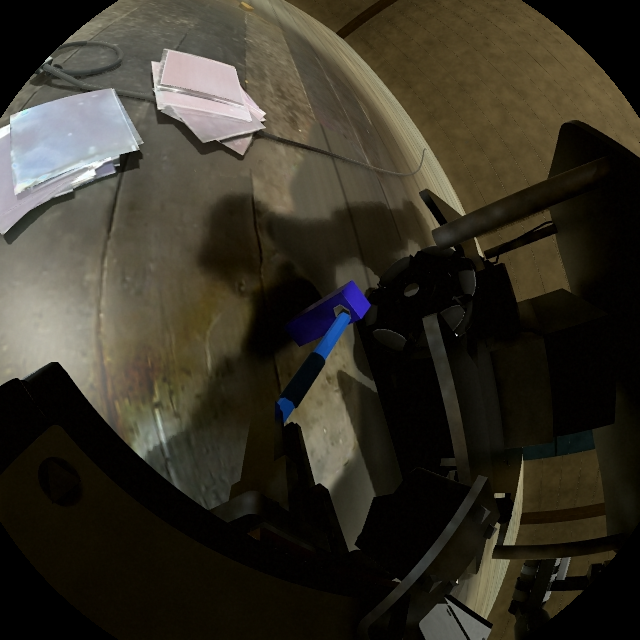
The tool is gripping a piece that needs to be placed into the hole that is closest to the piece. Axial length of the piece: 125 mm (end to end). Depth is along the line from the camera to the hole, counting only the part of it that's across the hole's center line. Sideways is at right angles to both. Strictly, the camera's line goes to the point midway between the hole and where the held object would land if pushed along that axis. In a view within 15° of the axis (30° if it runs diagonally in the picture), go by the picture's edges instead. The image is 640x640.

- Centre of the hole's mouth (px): (342, 313)
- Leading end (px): (344, 317)
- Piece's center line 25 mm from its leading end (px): (330, 338)
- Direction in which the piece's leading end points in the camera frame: [0.45, -0.59, 0.67]
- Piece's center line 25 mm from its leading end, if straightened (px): (328, 337)
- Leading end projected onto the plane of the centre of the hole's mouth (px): (347, 313)
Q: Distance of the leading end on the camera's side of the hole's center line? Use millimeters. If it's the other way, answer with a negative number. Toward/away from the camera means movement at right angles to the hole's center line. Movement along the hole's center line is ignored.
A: 3.8
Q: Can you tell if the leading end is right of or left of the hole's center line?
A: Right
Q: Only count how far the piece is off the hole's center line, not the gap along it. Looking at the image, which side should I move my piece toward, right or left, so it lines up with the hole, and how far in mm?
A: Left, 3.2 mm
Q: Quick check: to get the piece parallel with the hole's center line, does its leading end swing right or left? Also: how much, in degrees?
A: 4° right
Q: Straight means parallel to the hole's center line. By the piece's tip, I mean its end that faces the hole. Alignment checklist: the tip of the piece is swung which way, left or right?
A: left
